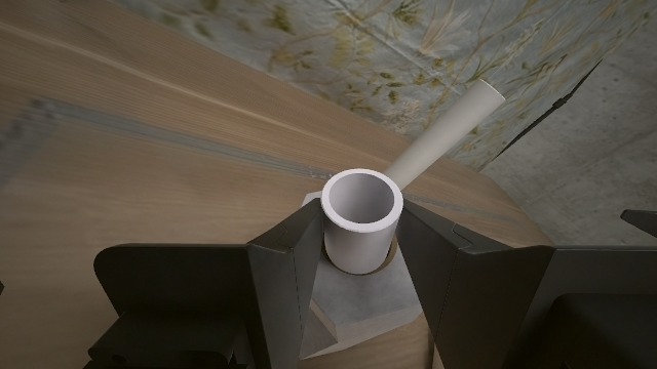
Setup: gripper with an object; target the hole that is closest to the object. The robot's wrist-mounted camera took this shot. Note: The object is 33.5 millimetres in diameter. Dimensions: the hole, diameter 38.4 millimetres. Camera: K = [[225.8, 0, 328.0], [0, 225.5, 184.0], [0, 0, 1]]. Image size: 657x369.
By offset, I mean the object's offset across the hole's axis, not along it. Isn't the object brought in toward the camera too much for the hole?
Yes
